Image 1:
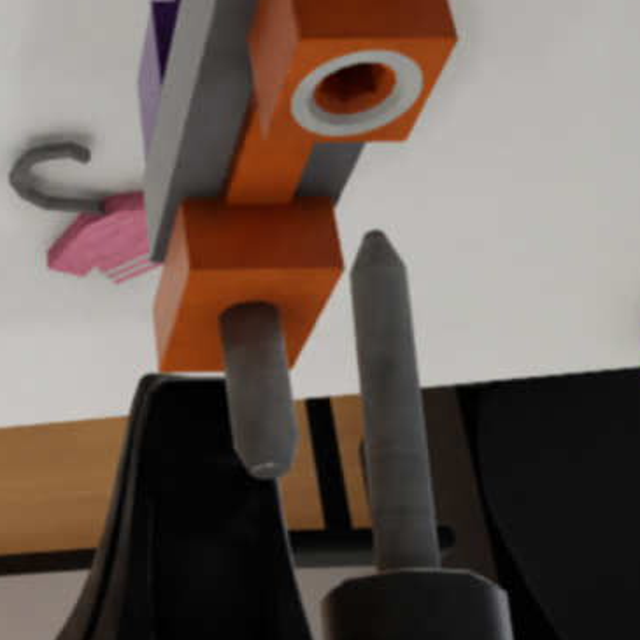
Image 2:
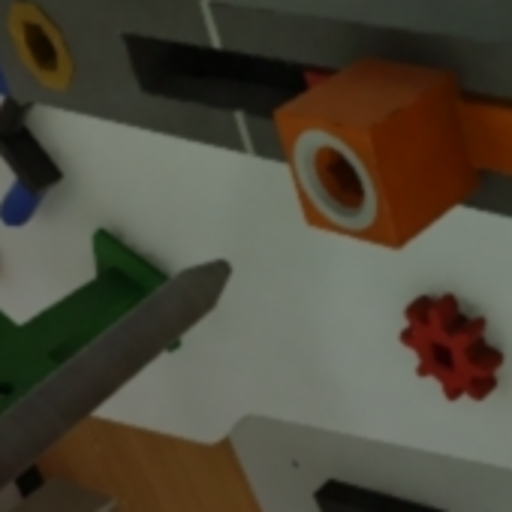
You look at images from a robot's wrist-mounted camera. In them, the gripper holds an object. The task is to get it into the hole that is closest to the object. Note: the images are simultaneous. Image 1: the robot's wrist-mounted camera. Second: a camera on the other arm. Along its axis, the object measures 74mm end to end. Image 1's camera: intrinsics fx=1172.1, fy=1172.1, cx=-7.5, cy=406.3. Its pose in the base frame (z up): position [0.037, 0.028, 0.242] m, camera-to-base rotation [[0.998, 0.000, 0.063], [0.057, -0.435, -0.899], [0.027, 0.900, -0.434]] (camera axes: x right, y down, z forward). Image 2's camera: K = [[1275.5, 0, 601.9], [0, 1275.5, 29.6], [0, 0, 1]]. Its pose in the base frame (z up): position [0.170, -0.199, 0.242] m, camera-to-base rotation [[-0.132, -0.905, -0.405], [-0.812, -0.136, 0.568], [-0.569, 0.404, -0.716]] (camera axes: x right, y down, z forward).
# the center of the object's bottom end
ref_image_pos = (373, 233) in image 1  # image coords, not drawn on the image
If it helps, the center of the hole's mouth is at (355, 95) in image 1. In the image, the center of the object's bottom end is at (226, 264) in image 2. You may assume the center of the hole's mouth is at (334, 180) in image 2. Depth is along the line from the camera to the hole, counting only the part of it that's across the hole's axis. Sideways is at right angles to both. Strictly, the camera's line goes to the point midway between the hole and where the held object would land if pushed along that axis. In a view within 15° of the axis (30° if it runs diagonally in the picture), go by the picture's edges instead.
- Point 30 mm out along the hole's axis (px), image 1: (401, 315)
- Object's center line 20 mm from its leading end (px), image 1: (390, 399)
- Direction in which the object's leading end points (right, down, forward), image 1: [0.03, -0.93, 0.38]
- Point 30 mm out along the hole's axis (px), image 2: (146, 308)
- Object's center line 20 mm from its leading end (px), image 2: (95, 373)
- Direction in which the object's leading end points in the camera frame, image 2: [0.51, -0.46, 0.73]
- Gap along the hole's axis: 19 mm
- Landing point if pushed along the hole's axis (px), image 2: (339, 187)
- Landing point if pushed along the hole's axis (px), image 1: (346, 98)
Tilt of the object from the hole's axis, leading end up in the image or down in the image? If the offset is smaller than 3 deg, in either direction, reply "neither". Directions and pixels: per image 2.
Up
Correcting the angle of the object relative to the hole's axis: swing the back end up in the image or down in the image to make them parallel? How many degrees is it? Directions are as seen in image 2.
5 deg up
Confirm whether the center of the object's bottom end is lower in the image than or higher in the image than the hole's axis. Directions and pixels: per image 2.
Lower
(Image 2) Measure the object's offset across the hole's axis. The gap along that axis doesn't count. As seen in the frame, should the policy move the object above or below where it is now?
Above
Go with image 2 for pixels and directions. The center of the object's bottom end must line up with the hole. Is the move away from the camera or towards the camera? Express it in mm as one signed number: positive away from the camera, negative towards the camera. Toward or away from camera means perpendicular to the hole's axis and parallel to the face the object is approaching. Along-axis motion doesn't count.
0
